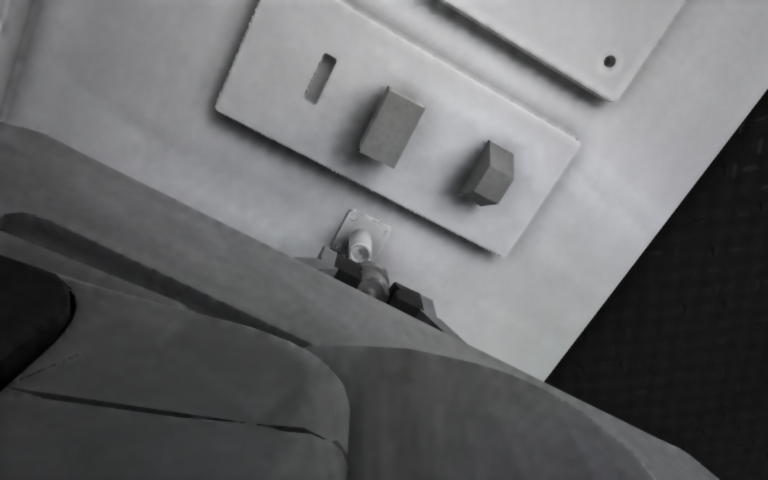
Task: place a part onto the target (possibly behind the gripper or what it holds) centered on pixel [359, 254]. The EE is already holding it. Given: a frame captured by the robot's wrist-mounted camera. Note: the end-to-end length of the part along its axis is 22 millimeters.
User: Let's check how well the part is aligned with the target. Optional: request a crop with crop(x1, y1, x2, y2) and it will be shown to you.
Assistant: crop(320, 220, 420, 320)
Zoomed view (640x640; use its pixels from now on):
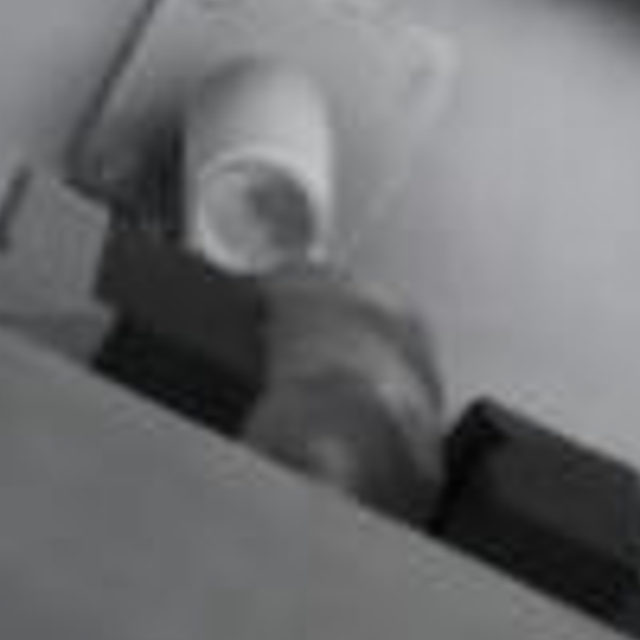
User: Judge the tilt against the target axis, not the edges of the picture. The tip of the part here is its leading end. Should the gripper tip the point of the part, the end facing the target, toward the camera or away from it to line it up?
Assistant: Toward the camera
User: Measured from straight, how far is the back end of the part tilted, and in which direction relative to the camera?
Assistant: 5°, toward the camera
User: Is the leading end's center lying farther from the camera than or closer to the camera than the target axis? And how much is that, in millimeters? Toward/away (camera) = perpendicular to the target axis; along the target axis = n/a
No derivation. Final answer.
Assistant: farther, 9.6 mm
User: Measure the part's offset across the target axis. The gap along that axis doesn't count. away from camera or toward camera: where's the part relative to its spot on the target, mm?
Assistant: away from camera, 9.6 mm
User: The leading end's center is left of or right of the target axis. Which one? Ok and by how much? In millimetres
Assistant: right, 3.3 mm
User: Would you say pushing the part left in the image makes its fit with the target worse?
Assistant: No
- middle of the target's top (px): (255, 221)
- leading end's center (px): (313, 390)
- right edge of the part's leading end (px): (446, 392)
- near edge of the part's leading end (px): (315, 263)
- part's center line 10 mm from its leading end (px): (312, 455)
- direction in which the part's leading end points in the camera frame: [-0.02, -0.27, 0.96]
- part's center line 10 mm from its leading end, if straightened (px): (313, 471)
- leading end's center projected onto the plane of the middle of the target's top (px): (313, 379)
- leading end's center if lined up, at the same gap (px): (255, 231)
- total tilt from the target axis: 5 degrees
